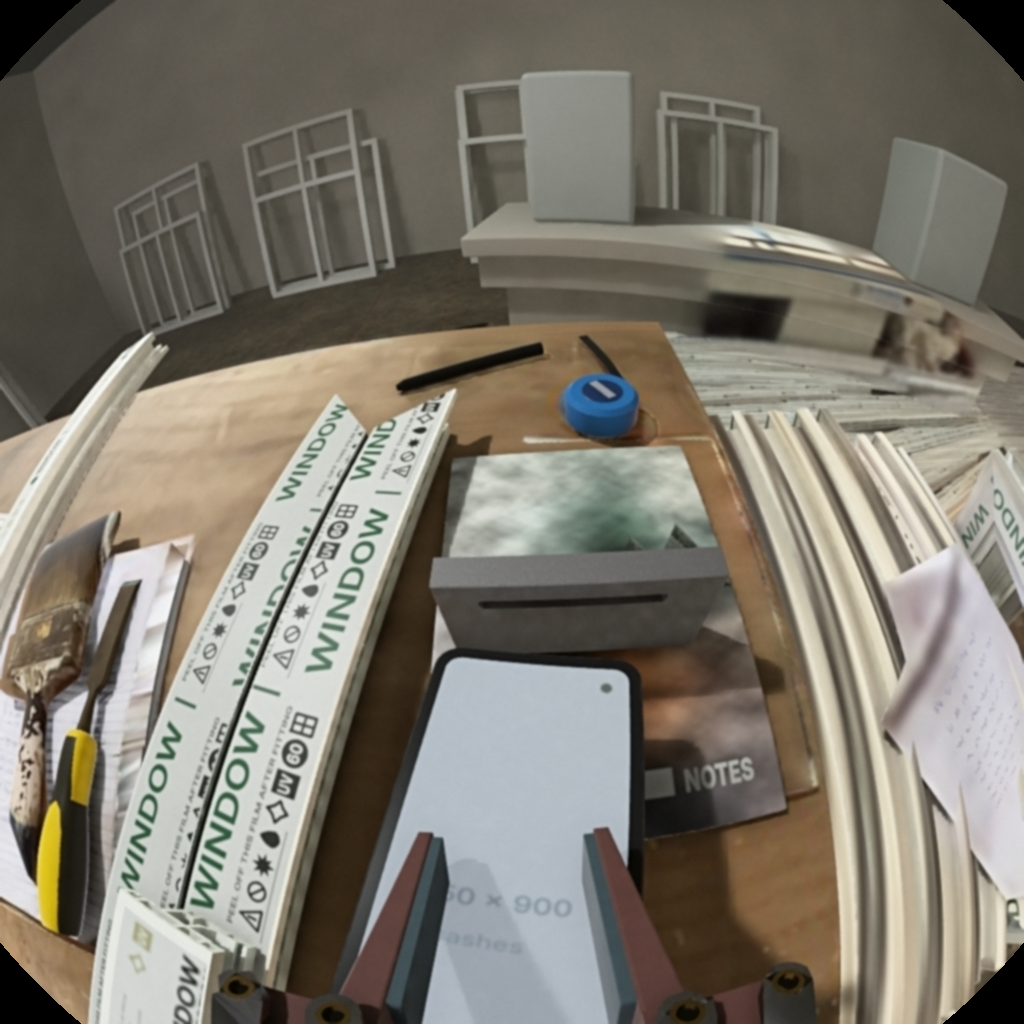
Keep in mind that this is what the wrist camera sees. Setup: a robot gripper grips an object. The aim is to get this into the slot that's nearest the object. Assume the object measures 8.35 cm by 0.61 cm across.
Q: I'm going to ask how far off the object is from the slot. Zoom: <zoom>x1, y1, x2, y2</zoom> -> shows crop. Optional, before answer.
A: <zoom>220, 404, 840, 1024</zoom>
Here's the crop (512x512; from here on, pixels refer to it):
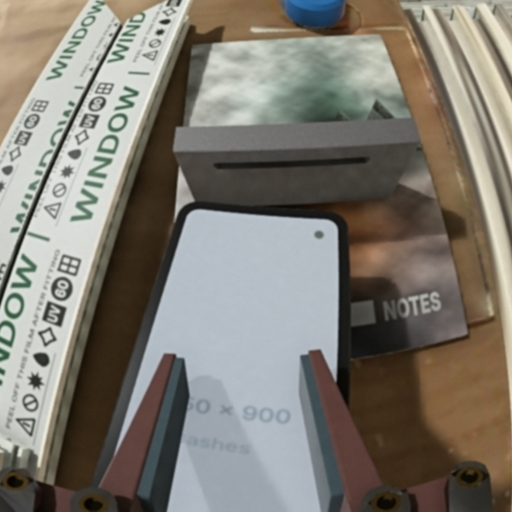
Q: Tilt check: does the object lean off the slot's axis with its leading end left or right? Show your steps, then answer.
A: Leading end at [263, 209]
50 mm back along its center line: [250, 299]
If it were straight, that would be at [264, 308]
The difference has a component of 12.1 px left
At about 2.32 px/mm, that's 12.1 / 2.32 = 5.2 mm
Its back end leans asin(5.2 / 50) = 6° that way, so its leading end points right
So: Right
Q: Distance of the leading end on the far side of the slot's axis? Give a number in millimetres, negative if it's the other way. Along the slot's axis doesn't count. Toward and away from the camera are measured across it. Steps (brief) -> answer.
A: Leading end at [263, 209], slot at [292, 164]
Gap along the axis ≈ 25.2 mm
Pushed straight in, it lands at [263, 165]
Its miss has a component of 0.6 px farther from the camera
Scale that way ≈ 0.93 px/mm
Offset = 0.6 / 0.93 = 0.6 mm
So: 0.6
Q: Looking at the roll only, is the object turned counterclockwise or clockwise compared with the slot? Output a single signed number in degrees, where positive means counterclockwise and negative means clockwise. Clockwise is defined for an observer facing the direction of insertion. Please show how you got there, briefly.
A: Across its leading end, its midline runs from [195, 202] to [333, 213]
Matched to the slot, that would run from [195, 203] to [334, 212]
So it's rolled about 1° clockwise
So: -1
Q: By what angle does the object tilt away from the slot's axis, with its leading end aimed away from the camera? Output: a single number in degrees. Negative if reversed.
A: 15
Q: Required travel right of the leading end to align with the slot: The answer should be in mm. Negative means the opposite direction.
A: 15.7
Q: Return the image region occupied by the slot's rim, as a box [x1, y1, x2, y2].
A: [212, 156, 371, 169]
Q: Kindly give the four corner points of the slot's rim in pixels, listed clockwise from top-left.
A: [212, 162], [371, 156], [368, 163], [214, 169]
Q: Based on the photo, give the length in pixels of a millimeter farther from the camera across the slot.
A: 0.9
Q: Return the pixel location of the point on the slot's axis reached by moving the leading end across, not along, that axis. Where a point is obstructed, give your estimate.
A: [295, 207]
